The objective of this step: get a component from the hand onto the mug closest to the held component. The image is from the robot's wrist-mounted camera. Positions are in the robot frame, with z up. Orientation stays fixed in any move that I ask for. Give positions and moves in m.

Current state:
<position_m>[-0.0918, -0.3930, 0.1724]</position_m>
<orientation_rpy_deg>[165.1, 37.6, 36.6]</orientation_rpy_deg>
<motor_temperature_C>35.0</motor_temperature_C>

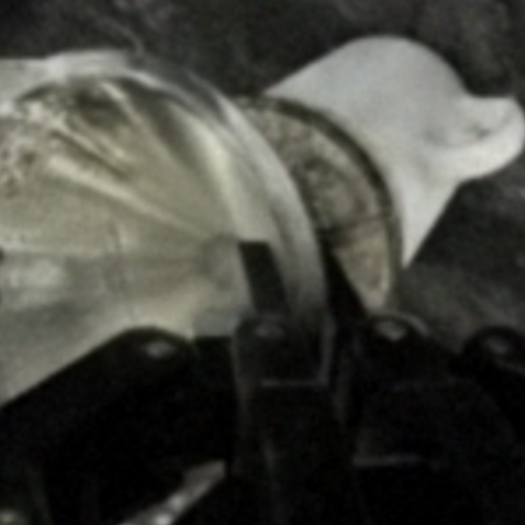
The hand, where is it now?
[-0.0918, -0.3930, 0.1724]
